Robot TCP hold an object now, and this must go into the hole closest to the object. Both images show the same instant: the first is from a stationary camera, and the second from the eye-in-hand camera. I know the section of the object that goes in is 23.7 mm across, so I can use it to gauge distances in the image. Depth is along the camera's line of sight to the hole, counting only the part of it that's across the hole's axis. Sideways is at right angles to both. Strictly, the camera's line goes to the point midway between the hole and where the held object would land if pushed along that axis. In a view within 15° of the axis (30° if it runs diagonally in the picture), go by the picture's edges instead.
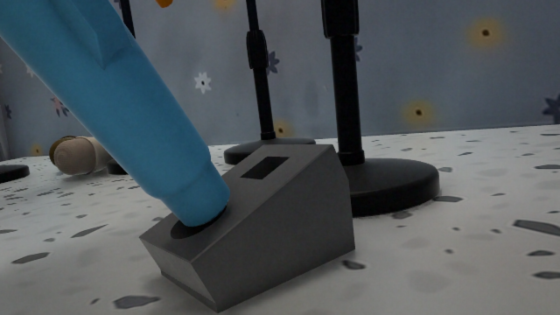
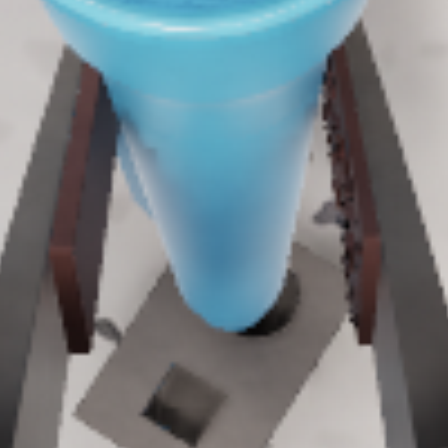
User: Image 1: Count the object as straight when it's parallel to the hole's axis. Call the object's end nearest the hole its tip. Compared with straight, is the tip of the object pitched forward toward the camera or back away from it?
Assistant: The tip is pitched back away from the camera.
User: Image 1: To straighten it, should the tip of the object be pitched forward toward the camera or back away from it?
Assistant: The tip should be pitched forward toward the camera.
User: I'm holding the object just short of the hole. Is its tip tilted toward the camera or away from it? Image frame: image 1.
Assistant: Away from the camera.
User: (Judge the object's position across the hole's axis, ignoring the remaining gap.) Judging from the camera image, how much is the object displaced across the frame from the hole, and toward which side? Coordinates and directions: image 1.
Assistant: 5.5 mm toward the right
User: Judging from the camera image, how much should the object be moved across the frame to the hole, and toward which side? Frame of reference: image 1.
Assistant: 5.5 mm toward the left
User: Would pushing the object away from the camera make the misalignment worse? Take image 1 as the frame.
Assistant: No
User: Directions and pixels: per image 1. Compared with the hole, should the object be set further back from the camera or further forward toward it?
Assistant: Further back
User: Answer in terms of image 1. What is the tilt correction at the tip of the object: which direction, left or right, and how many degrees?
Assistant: Left, 7°
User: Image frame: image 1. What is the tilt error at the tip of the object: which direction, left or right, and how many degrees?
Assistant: Right, 7°
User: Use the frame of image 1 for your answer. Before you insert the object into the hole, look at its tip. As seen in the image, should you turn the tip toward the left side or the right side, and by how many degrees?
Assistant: The left side, 7 degrees
